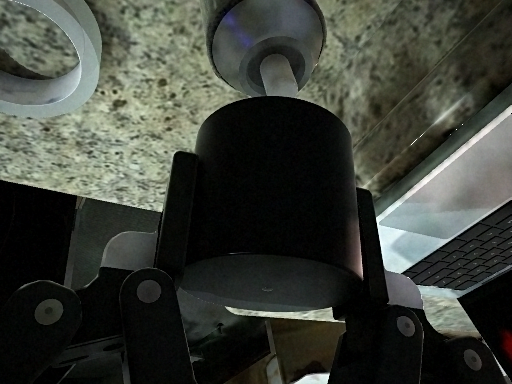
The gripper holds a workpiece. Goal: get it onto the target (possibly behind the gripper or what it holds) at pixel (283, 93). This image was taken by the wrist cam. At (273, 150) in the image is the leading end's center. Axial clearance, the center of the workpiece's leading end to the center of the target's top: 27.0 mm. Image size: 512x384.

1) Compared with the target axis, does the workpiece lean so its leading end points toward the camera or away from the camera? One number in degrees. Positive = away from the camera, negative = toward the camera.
-4
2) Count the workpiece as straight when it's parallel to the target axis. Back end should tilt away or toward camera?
toward
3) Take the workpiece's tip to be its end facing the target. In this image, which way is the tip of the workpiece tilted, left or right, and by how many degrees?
Right, 14 degrees
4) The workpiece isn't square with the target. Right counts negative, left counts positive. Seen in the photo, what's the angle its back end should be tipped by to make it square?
-14°
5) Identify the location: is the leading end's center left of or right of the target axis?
Left
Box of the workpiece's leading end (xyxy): [196, 95, 352, 190]
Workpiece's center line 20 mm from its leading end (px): (270, 202)
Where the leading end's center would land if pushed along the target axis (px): (259, 99)
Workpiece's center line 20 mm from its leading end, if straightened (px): (286, 197)
